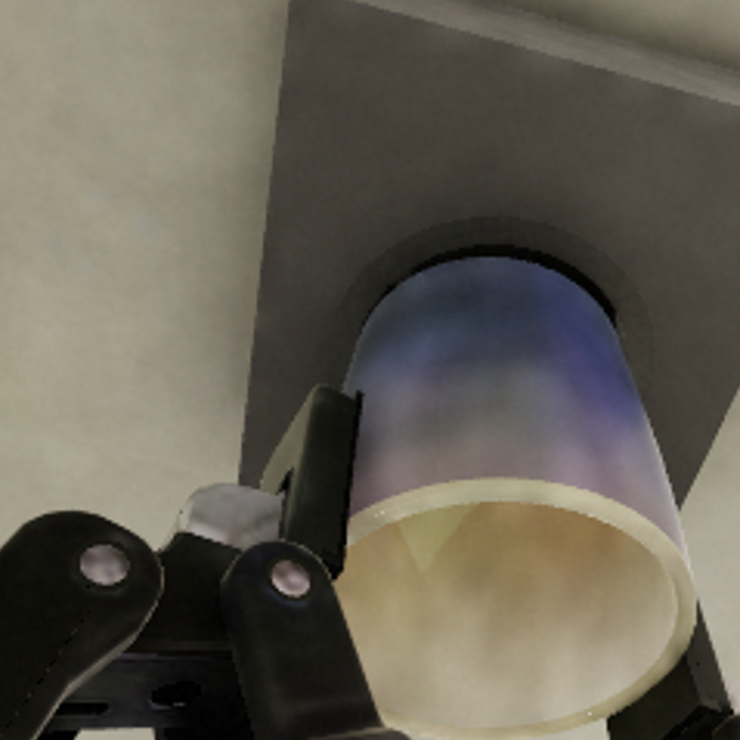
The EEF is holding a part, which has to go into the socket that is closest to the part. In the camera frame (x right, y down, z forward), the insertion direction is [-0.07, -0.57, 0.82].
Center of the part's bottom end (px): (489, 367)
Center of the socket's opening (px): (493, 370)
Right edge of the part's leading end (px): (616, 361)
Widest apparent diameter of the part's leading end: 258 px
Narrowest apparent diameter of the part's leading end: 207 px
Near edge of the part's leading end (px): (481, 253)
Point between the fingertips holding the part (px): (485, 485)
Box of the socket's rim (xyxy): [355, 244, 627, 475]
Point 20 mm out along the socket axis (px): (496, 425)
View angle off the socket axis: 33°
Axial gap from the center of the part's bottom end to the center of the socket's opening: 6.3 mm
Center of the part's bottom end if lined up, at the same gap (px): (494, 386)
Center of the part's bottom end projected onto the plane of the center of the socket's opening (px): (488, 351)
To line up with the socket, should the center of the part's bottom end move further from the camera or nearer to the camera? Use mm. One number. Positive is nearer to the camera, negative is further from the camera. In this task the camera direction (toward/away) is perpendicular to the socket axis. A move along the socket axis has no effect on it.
-4.9
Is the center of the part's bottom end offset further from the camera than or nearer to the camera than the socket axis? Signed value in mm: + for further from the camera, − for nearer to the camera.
-4.9
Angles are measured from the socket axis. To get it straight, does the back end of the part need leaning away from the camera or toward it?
Toward the camera
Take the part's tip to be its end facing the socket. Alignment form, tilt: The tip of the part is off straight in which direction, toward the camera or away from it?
The tip is off straight by 4° toward the camera.
